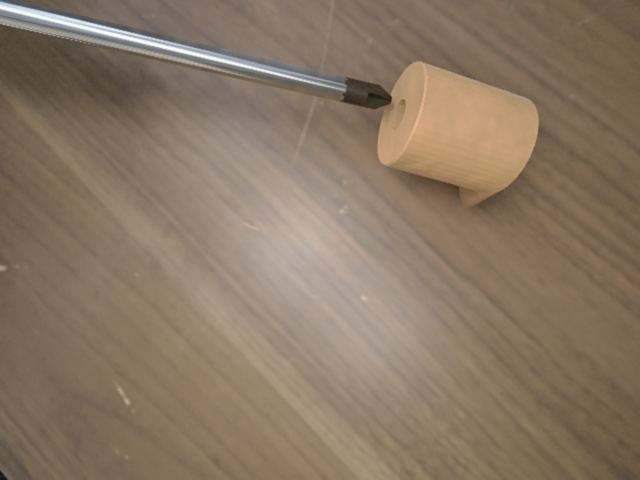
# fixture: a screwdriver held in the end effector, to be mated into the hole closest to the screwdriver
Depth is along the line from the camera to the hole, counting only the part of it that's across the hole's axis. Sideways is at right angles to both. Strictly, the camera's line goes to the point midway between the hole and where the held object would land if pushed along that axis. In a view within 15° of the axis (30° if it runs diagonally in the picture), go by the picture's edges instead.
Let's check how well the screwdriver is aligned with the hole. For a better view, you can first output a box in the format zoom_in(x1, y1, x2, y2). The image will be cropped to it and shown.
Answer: zoom_in(300, 50, 430, 180)
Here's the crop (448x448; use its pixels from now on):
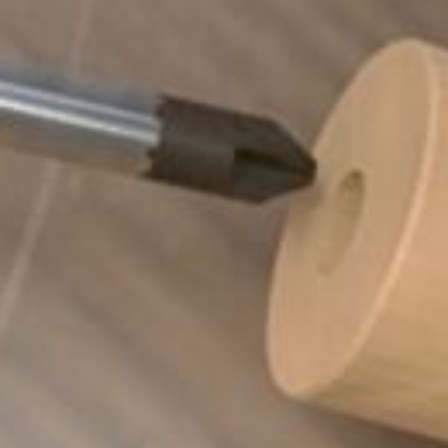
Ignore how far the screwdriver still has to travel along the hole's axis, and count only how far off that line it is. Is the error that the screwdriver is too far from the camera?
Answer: Yes
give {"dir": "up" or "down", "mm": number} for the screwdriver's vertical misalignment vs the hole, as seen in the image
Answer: {"dir": "up", "mm": 2.9}
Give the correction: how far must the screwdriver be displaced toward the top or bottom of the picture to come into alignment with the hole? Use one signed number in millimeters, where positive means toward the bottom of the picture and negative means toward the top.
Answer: +2.9 mm
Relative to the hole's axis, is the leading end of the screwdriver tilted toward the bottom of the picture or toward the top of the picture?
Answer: up
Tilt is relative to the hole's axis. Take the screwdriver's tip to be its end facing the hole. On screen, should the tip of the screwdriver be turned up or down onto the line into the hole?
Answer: down
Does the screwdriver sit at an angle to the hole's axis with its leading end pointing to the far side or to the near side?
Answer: near side
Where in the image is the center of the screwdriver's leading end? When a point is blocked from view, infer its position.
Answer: (313, 173)
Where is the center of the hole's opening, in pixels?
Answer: (339, 222)
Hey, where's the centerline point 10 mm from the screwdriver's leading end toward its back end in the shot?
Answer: (193, 146)
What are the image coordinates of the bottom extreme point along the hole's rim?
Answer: (321, 274)
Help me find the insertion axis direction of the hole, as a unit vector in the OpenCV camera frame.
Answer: [0.95, 0.21, 0.23]
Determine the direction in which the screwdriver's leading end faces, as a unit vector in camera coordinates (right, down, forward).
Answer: [0.98, 0.18, 0.11]
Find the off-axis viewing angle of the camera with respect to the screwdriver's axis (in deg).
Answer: 78
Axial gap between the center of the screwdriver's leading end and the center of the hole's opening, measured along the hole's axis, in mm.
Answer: 1.6 mm
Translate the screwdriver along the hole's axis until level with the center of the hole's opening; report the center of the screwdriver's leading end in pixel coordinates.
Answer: (331, 179)
